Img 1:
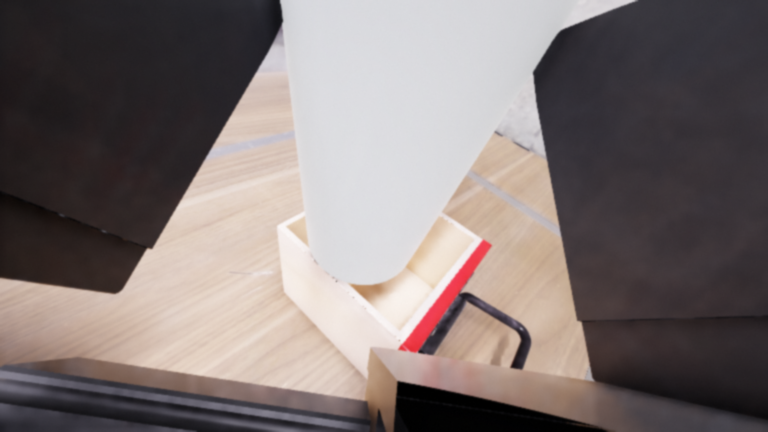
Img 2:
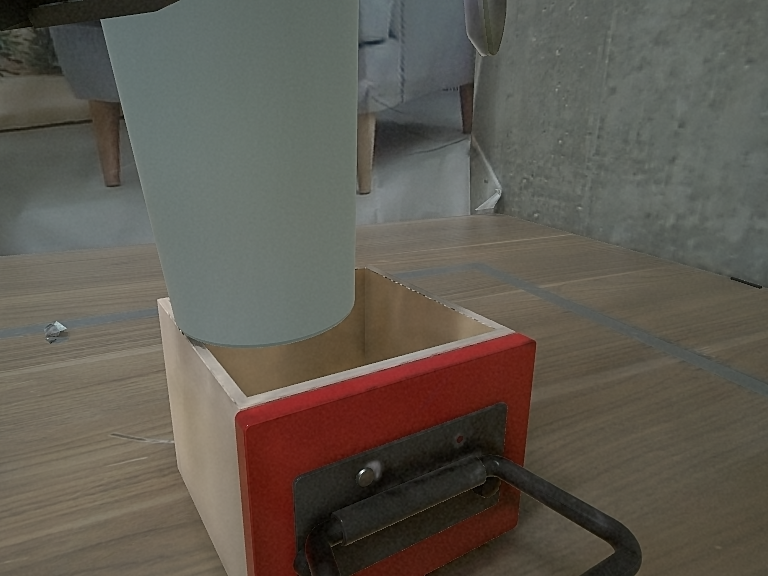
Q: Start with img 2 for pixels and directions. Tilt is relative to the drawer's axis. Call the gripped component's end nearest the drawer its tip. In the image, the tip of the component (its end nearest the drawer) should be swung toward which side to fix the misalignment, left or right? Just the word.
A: left
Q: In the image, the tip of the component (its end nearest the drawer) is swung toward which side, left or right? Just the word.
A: right
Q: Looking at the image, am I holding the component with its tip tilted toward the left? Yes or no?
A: No
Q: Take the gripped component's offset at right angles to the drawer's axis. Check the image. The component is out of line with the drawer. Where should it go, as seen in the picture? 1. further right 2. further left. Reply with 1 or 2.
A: 1
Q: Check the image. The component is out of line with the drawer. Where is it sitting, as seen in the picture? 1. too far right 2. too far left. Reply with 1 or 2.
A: 2
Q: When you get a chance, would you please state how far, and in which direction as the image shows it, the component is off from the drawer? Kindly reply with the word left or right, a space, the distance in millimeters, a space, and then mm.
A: left 22.9 mm
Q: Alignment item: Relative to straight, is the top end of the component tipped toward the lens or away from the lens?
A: The top end is tipped 4° toward the lens.
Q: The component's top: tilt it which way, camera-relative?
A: Away from the camera.
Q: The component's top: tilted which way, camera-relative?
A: Toward the camera.
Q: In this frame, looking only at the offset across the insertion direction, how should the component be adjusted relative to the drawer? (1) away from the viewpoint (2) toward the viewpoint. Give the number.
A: 1
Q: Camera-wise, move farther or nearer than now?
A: Farther
